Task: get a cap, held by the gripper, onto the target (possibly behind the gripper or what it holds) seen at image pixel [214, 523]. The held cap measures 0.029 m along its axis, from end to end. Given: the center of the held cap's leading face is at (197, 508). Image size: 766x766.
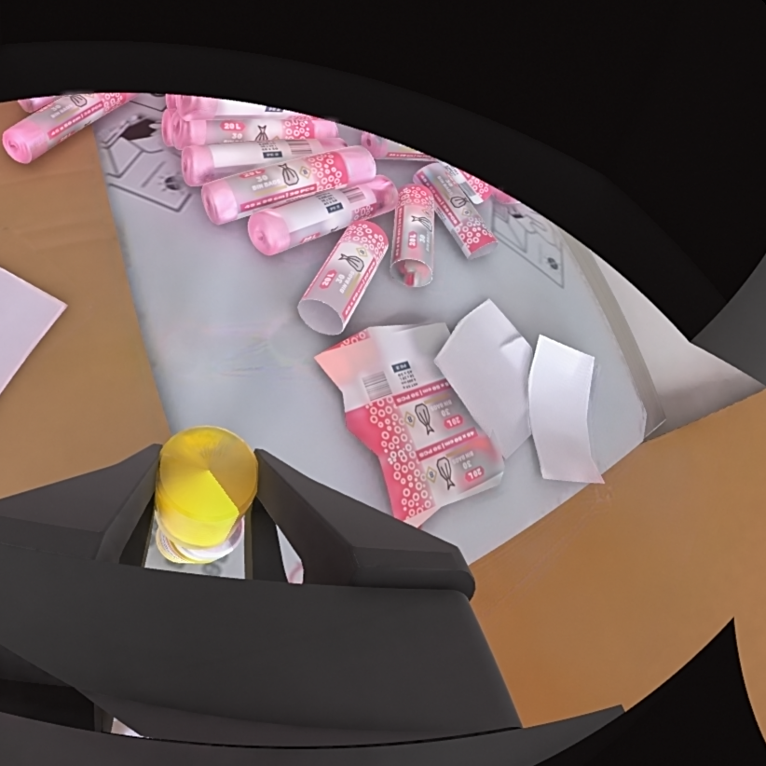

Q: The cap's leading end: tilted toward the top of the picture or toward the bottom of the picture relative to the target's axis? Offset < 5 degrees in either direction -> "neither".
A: down

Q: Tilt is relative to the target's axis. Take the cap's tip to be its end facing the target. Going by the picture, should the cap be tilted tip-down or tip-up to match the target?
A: tip-up

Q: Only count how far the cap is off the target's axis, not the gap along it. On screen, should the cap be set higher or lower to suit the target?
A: lower

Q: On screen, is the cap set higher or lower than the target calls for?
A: higher

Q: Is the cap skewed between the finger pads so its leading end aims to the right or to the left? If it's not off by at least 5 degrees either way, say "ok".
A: ok

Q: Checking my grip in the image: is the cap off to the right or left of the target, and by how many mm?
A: Left, 6 mm

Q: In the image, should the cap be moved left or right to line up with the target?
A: Right

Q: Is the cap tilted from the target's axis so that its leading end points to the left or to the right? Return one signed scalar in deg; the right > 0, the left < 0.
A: 3

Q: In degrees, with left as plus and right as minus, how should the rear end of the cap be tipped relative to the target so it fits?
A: -3°

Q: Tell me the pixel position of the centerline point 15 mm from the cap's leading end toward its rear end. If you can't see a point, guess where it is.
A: (202, 490)

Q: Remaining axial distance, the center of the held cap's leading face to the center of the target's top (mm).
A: Unclear when looking along the axis: roughly 0 to 15 mm. A look from the side would settle it.

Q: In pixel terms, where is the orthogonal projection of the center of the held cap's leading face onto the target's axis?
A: (218, 521)

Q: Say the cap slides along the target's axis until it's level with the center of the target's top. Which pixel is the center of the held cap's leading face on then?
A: (195, 510)

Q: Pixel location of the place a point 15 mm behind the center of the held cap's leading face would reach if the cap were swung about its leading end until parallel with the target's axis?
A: (205, 502)
